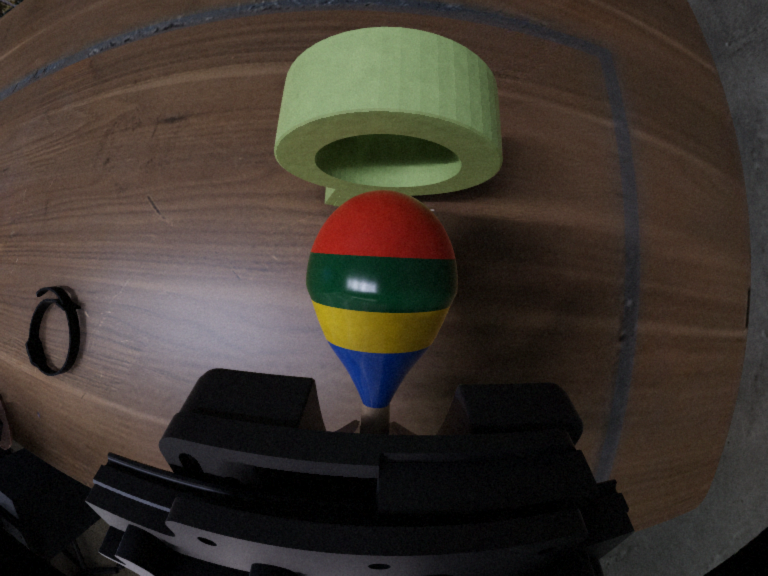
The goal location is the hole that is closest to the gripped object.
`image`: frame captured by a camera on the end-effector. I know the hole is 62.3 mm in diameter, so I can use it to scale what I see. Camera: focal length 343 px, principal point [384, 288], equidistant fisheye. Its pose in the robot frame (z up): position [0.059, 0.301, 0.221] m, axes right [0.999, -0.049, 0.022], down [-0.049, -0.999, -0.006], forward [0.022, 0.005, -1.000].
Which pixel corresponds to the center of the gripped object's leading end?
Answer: [386, 190]
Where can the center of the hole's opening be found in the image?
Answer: [387, 165]
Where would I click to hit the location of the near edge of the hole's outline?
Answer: [389, 134]
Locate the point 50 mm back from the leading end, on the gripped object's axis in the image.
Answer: [379, 317]
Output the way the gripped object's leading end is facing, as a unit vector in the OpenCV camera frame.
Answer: [0.05, -0.99, -0.12]
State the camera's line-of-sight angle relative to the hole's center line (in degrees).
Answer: 69°
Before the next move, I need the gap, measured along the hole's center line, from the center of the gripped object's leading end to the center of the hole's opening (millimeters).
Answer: 14.3 mm
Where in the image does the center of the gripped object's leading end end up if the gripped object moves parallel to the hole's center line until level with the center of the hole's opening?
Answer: [388, 157]
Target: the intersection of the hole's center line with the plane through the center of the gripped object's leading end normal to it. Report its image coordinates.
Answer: [386, 197]
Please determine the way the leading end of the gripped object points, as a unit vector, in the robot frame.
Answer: [0.10, 0.99, 0.13]
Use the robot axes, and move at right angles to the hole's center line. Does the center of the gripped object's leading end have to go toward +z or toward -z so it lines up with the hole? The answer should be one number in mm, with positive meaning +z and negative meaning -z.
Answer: -9.5
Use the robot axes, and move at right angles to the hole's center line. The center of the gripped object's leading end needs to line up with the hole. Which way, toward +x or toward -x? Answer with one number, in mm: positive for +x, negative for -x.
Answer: 0.3
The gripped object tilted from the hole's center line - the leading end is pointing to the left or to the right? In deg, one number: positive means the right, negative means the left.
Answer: 0
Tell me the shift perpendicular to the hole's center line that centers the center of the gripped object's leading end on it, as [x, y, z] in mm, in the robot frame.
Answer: [0.3, 0.0, -9.5]
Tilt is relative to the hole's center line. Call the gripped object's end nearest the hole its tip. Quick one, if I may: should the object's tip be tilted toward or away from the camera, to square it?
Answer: Away
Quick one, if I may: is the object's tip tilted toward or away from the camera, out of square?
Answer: Toward
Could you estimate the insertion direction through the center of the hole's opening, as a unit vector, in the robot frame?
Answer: [0.09, 1.00, 0.00]
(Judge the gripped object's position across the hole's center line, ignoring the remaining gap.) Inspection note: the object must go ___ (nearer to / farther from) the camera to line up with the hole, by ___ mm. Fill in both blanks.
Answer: Farther from, 9.5 mm
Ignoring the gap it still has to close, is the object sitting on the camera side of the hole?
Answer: Yes
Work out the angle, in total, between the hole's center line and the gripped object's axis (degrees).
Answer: 7°
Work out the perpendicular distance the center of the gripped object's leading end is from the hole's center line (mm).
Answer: 9.5 mm
